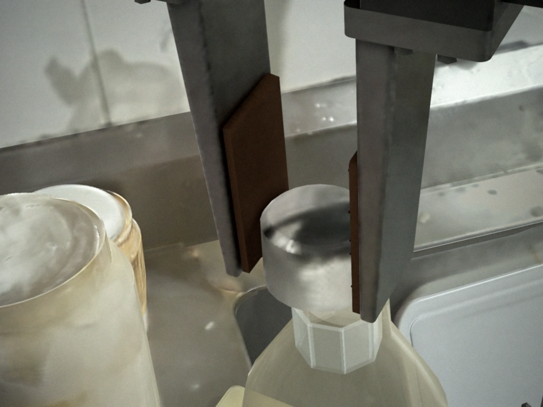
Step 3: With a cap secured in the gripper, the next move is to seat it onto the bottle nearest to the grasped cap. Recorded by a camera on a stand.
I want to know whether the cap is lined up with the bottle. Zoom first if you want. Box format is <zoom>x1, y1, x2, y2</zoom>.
<zoom>240, 160, 430, 350</zoom>
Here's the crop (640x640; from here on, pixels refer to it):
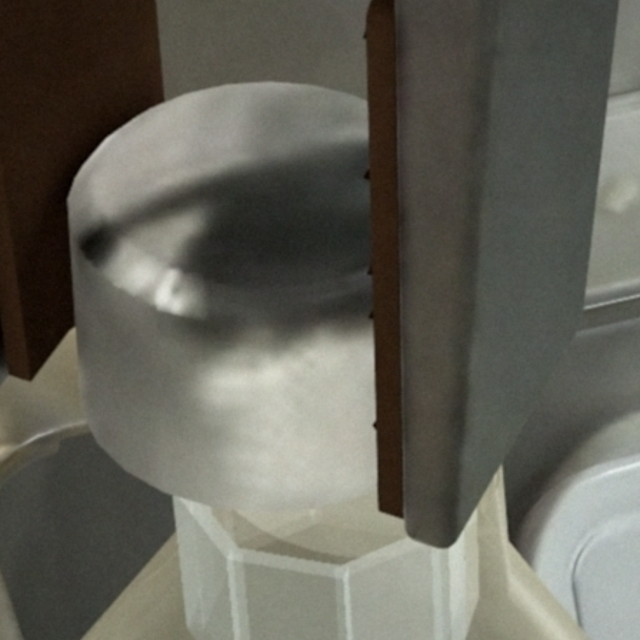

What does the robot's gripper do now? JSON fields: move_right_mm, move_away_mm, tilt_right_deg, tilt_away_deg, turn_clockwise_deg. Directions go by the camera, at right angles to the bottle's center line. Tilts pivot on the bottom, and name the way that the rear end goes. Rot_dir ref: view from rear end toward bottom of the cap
{"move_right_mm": 4.1, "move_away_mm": 0.3, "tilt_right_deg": -2, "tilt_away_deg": -1, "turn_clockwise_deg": 0}
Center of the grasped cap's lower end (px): (267, 382)
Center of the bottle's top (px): (324, 470)
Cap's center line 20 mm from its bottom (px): (265, 179)
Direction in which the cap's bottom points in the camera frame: [0.04, 0.81, 0.58]
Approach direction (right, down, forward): [0.08, 0.80, 0.59]
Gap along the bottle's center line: 10.1 mm
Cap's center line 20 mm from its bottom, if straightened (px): (254, 181)
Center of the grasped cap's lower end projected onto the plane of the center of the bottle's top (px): (273, 476)
